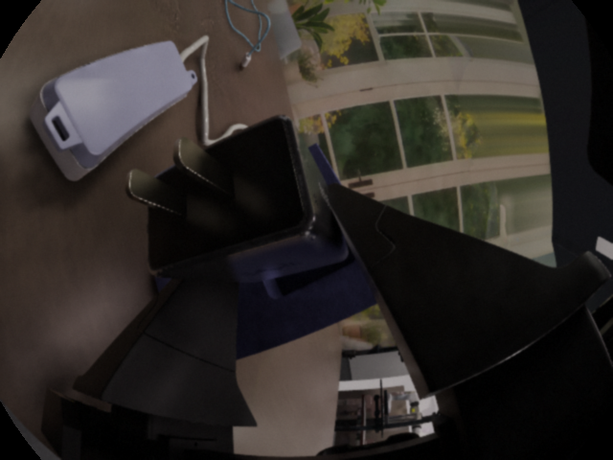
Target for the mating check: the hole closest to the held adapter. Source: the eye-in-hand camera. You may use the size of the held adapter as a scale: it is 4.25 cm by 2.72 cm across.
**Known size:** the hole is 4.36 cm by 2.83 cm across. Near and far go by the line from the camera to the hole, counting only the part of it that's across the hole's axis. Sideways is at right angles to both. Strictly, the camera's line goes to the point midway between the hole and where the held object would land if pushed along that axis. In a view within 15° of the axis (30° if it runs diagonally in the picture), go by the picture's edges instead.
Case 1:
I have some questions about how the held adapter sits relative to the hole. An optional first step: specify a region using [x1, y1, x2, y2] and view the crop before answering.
[50, 60, 430, 440]
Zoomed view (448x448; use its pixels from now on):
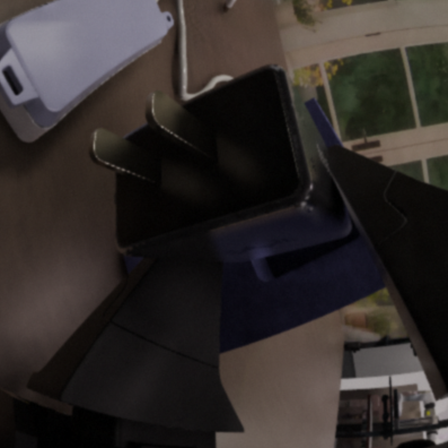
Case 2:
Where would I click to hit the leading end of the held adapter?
(283, 211)
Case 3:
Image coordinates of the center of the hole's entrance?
(295, 227)
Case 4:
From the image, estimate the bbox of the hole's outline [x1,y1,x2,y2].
[234, 168, 364, 284]
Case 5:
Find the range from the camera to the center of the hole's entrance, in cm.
10.7 cm
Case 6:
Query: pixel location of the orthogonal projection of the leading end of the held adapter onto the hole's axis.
(285, 223)
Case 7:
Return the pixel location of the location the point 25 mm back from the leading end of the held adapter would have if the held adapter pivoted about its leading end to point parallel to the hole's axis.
(252, 195)
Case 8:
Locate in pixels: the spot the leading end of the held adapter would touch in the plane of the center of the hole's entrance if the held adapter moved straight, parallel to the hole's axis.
(293, 217)
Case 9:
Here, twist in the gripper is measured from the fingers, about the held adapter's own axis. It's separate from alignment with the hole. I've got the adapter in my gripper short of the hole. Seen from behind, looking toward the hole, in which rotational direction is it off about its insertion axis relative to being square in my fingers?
Clockwise
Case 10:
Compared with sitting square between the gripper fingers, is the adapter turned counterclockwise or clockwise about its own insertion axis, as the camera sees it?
Clockwise
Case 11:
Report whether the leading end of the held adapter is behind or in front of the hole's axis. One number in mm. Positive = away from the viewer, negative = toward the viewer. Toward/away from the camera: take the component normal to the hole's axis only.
2.4
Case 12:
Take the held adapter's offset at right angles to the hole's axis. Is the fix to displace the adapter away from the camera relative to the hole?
No
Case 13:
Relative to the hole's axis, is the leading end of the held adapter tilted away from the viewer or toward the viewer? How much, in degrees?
1° toward
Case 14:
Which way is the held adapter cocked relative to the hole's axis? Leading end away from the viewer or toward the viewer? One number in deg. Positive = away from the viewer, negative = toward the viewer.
-1
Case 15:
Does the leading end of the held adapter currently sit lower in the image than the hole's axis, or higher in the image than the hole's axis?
higher
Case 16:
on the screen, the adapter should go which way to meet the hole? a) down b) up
a
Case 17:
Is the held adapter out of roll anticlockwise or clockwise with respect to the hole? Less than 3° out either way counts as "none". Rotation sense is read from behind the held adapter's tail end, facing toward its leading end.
clockwise
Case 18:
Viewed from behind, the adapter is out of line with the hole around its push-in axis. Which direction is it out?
Clockwise
